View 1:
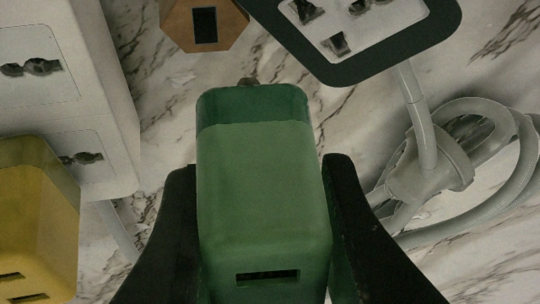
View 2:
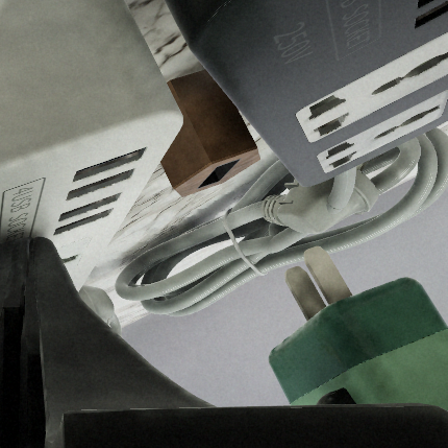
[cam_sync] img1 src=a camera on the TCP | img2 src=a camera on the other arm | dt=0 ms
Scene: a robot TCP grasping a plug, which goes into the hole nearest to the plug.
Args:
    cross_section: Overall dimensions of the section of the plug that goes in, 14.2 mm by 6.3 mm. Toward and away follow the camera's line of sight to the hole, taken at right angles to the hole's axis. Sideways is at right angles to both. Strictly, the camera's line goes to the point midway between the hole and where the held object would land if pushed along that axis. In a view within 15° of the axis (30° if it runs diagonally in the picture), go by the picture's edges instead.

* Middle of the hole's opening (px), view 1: (205, 25)
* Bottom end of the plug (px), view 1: (248, 96)
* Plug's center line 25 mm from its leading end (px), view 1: (254, 165)
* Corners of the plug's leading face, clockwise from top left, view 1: (237, 77), (257, 76), (258, 113), (239, 114)
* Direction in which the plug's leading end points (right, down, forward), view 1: [-0.09, -0.75, 0.66]
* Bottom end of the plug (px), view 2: (300, 258)
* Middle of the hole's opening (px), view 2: (218, 174)
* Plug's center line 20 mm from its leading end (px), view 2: (341, 330)
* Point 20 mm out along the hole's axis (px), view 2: (252, 243)
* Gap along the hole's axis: 28.1 mm
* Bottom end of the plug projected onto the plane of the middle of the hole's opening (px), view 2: (250, 162)
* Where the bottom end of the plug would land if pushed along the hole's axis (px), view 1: (238, 22)
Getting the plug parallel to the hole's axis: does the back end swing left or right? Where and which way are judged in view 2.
Left
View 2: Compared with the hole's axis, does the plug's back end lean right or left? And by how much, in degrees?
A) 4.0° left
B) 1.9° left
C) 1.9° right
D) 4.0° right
C
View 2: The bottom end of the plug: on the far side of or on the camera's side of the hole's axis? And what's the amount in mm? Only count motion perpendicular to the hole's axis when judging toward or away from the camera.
4.7 mm to the far side
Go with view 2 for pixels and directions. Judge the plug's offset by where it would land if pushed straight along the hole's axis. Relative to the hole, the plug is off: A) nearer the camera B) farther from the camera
B
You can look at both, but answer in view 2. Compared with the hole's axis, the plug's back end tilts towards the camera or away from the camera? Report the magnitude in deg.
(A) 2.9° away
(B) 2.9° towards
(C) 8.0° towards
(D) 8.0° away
C
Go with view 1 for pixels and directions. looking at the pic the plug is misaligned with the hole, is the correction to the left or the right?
to the left
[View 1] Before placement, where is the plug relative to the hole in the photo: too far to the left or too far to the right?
It's too far to the right.
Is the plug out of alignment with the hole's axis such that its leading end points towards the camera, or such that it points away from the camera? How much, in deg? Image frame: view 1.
8.0° away
